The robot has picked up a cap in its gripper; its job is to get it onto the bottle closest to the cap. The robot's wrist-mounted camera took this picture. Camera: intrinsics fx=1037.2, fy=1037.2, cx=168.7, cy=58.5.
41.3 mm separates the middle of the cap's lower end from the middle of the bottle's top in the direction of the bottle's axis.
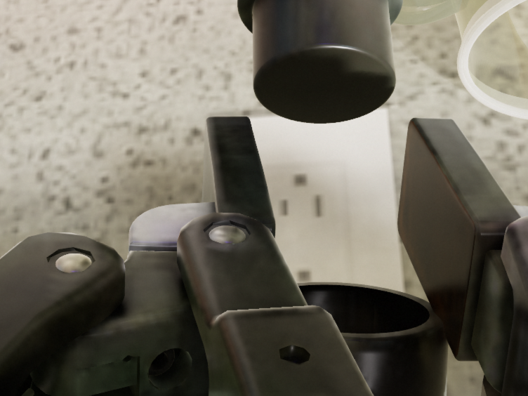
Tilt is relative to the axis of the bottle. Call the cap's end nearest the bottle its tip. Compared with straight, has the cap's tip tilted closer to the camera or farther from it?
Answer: Closer to the camera.

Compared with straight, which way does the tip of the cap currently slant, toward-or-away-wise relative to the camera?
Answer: Toward the camera

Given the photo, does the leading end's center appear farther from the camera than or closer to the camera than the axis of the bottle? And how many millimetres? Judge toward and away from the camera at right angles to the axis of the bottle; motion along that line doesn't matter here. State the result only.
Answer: 4 mm closer

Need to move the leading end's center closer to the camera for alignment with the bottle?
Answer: no

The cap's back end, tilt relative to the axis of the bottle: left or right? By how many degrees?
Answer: 5.1 degrees left

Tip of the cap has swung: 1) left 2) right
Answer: 2
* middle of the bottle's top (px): [323, 88]
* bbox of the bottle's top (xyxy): [252, 46, 396, 125]
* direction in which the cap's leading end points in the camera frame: [0.02, -1.00, -0.05]
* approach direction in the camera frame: [0.04, -0.82, 0.57]
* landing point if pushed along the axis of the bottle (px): [329, 76]
